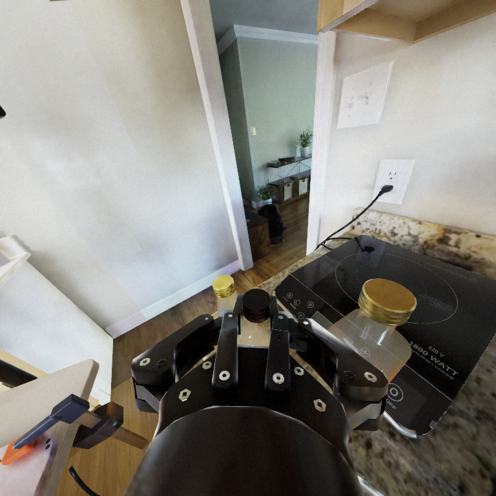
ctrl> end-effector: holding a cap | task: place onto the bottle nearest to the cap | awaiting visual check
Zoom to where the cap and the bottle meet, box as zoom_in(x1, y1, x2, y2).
zoom_in(220, 260, 320, 360)
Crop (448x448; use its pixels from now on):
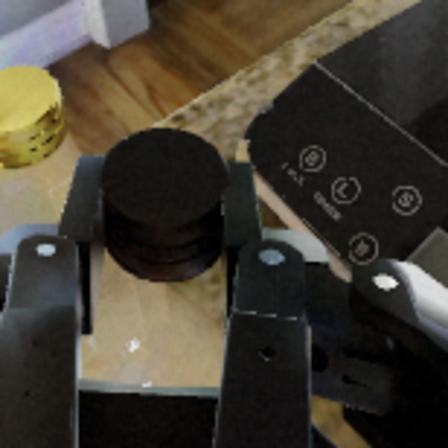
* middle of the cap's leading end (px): (164, 226)
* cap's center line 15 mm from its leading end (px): (164, 183)
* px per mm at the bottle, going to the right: 3.9
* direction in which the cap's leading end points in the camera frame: [0.04, 0.84, 0.53]
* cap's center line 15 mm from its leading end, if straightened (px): (157, 184)
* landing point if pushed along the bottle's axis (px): (176, 286)
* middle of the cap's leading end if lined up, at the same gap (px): (99, 225)
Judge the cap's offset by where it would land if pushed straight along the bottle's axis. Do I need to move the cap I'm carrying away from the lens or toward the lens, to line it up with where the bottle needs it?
I need to move it away from the lens.
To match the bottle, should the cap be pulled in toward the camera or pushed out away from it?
Pushed out
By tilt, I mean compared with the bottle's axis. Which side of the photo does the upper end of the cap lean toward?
The right.
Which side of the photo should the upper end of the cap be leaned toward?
The left.
